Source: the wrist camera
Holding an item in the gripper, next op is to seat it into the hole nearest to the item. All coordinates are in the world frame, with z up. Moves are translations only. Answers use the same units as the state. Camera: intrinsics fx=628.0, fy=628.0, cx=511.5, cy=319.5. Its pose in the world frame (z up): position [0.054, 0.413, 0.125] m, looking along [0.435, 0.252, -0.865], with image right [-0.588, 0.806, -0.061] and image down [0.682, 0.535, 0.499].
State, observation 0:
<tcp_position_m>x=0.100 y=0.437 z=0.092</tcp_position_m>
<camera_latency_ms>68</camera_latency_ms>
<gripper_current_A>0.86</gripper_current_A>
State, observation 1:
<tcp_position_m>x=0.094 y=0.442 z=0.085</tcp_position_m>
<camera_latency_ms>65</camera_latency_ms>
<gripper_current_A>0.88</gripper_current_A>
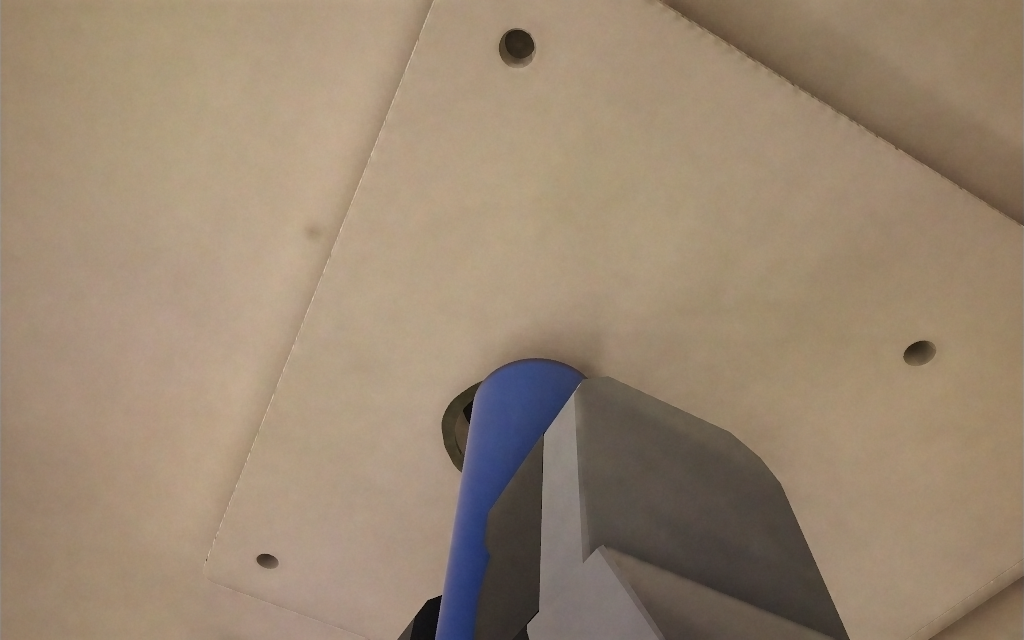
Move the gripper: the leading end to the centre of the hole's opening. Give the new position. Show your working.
Now at x=0.094 y=0.442 z=0.085
Move by x=0.009 y=0.004 z=-0.006
x: 0.094 + 0.009 = 0.103
y: 0.442 + 0.004 = 0.446
z: 0.085 - 0.006 = 0.079
Answer: x=0.103 y=0.446 z=0.079

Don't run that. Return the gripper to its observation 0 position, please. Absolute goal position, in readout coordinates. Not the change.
x=0.100 y=0.437 z=0.092
